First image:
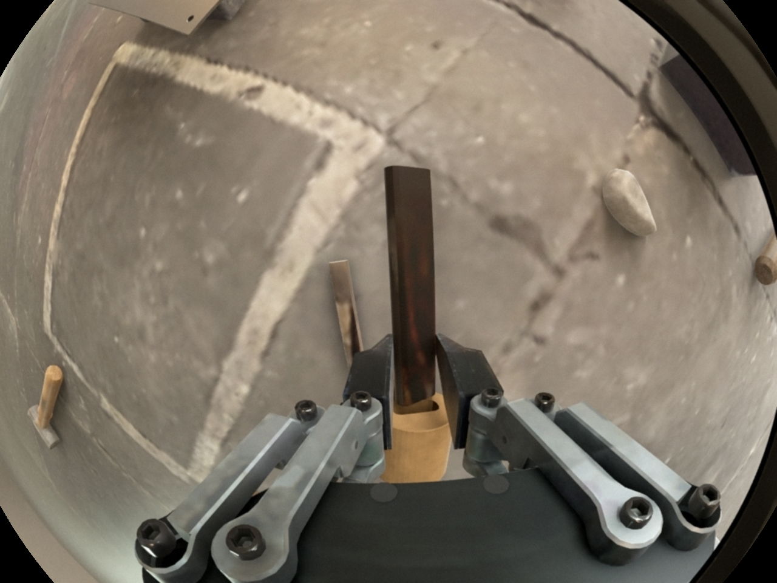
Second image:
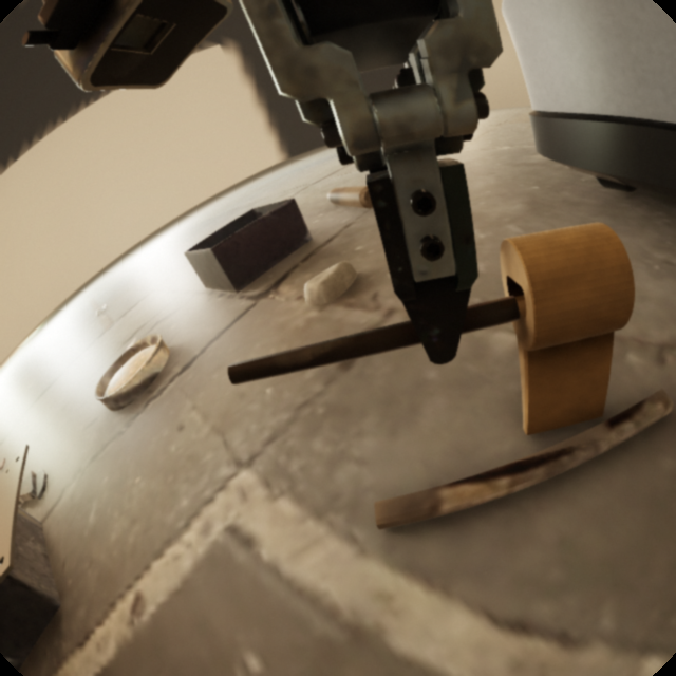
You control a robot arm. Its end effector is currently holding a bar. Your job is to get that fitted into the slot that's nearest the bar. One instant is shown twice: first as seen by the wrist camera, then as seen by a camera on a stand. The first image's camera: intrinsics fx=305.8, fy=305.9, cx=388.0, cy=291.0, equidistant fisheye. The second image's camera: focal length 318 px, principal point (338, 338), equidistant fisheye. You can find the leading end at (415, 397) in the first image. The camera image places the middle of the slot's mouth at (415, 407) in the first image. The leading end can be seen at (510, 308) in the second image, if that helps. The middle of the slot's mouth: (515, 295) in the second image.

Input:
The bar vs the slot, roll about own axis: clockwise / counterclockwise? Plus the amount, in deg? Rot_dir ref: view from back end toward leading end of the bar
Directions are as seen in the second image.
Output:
Counterclockwise, 19°

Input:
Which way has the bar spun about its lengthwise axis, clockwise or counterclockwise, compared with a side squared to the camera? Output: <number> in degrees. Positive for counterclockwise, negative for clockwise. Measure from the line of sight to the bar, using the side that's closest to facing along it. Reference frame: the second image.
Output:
-2

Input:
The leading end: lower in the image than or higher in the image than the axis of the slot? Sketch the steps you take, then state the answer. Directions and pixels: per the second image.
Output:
Leading end at (510, 308), slot at (515, 295)
Gap along the axis ≈ 2.3 mm
Pushed straight in, it lands at (516, 306)
Its miss has a component of 11.8 px down in the image
Scale that way ≈ 3.06 px/mm
Offset = 11.8 / 3.06 = 3.9 mm
Answer: Lower

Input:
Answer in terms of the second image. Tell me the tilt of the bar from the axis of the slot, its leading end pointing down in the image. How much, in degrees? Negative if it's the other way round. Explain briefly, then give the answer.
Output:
Leading end at (510, 308)
50 mm back along its center line: (367, 342)
If it were straight, that would be at (368, 337)
The difference has a component of 4.7 px down in the image
At about 2.9 px/mm, that's 4.7 / 2.9 = 1.6 mm
Its back end leans asin(1.6 / 50) = 2° that way, so its leading end points up in the image
Answer: -2

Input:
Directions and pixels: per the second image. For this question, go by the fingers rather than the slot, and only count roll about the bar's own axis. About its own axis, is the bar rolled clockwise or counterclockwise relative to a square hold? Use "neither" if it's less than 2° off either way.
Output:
Counterclockwise

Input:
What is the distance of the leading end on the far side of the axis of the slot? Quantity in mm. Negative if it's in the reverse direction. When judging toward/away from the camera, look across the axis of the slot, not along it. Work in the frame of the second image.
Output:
2.9

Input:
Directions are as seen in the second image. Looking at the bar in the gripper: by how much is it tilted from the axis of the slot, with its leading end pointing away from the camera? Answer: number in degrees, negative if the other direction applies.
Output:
5

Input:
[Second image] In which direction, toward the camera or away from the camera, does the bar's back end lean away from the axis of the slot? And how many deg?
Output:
Toward, 5°

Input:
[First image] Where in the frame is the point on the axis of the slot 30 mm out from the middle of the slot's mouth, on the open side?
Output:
(420, 346)

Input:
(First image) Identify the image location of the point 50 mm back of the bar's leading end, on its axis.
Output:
(413, 291)

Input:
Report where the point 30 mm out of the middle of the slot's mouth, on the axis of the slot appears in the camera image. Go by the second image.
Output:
(428, 313)

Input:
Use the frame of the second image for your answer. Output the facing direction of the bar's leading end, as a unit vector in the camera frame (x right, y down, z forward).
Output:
[0.94, -0.23, -0.26]

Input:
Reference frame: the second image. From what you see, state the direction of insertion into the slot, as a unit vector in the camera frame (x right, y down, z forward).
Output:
[0.92, -0.19, -0.33]

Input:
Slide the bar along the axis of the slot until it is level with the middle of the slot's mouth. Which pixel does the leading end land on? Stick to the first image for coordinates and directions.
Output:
(415, 401)
